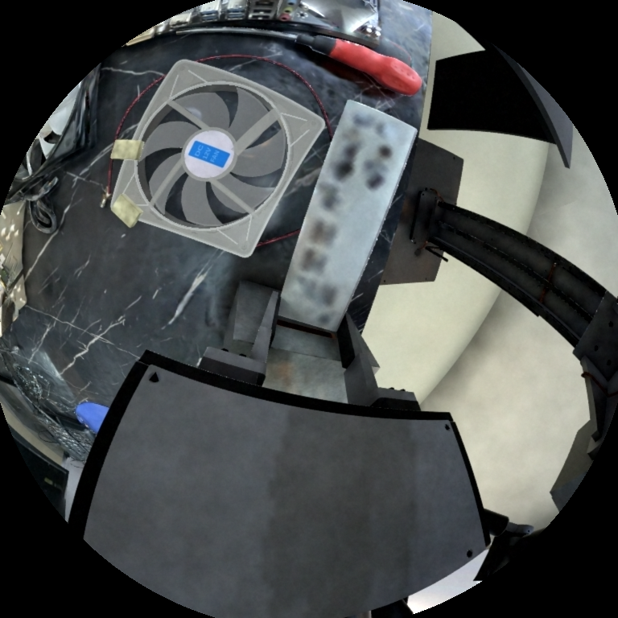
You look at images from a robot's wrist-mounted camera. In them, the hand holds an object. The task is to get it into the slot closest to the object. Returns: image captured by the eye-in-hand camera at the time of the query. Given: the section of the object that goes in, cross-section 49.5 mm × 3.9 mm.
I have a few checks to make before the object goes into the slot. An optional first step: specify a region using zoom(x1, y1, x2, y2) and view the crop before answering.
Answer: zoom(150, 80, 500, 430)
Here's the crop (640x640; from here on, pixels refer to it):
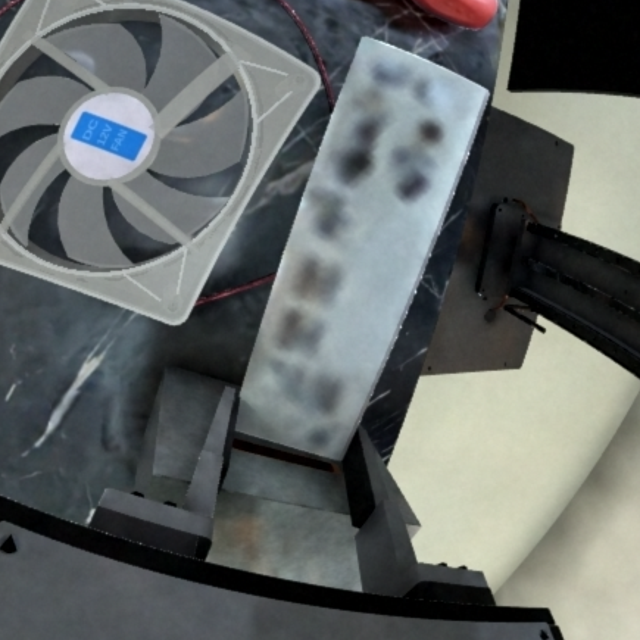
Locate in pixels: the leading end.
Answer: (286, 445)
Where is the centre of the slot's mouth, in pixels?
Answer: (281, 455)
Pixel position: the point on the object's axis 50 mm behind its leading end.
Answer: (328, 333)
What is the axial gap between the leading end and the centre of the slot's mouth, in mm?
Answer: 6.7 mm
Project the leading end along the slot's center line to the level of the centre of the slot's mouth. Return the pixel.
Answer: (280, 457)
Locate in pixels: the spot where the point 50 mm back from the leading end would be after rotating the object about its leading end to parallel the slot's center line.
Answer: (342, 339)
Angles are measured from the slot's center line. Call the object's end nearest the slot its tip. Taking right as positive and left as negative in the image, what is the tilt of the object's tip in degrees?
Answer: 7°
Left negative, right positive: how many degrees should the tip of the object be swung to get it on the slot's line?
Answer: -7°
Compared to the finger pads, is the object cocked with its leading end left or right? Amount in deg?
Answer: Right, 2°
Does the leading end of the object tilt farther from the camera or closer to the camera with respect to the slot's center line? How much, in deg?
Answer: 0°
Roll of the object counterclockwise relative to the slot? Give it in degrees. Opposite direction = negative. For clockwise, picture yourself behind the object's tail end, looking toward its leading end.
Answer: -15
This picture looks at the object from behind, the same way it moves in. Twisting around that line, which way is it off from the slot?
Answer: Clockwise.
